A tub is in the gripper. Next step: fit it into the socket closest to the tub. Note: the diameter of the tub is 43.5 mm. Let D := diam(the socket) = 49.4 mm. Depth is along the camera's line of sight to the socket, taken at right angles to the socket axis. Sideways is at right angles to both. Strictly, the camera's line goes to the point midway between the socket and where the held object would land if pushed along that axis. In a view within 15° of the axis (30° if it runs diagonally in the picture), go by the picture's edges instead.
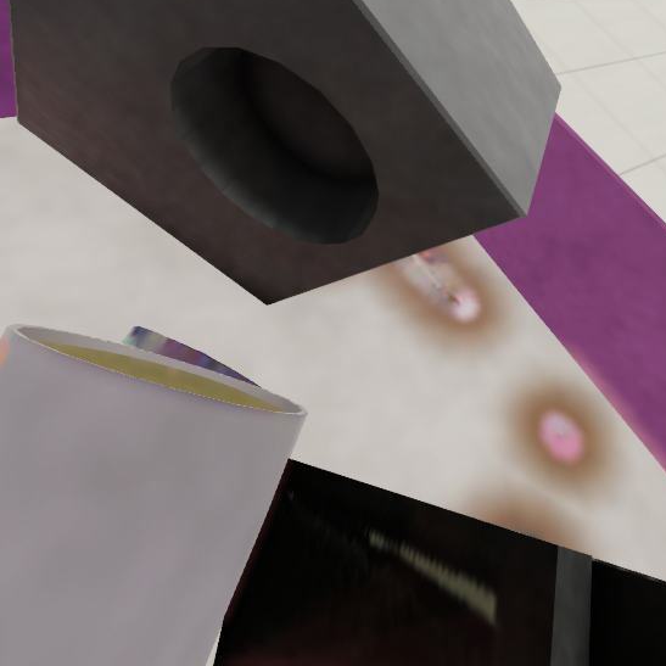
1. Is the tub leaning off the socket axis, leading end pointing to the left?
yes
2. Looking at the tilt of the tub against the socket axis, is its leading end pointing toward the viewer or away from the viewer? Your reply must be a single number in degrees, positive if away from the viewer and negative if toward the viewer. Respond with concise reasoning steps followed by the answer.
If it were straight, the tub would be seen about 82° from end-on
It's seen about 95° from end-on
Its rear end leans 95 - 82 = 13° away from the viewer, so its leading end points toward the viewer
Answer: -13
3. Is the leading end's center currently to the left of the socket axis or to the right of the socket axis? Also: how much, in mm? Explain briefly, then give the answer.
Leading end at (178, 370), socket at (274, 165)
Gap along the axis ≈ 46.0 mm
Pushed straight in, it lands at (312, 188)
Its miss has a component of 43.7 px to the right
Scale that way ≈ 4.76 px/mm
Offset = 43.7 / 4.76 = 9.2 mm
Answer: right, 9.2 mm
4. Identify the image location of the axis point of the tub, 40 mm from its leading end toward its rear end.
(45, 661)
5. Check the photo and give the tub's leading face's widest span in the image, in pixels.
311 px
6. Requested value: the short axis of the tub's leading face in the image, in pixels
29 px
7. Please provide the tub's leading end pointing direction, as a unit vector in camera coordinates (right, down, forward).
[0.30, -0.91, 0.27]
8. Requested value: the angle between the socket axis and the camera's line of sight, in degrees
54 deg
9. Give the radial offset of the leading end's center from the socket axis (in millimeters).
9.5 mm
